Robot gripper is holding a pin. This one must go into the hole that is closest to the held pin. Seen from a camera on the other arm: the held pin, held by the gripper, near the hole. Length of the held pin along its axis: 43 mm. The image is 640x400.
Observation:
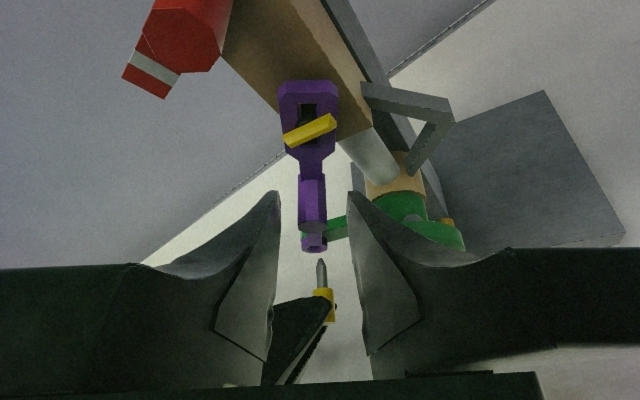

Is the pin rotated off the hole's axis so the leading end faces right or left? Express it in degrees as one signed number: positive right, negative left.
-2

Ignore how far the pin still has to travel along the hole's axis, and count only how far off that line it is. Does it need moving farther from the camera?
No.

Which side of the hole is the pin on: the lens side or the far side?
the far side

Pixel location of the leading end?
[320, 258]

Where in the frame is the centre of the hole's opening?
[314, 248]

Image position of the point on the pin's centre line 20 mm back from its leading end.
[322, 287]

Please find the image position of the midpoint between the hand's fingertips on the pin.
[316, 294]

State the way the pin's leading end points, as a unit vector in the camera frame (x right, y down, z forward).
[-0.07, -0.86, 0.51]

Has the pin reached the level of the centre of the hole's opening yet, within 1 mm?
no

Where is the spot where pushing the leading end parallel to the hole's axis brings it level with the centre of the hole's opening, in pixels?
[320, 251]
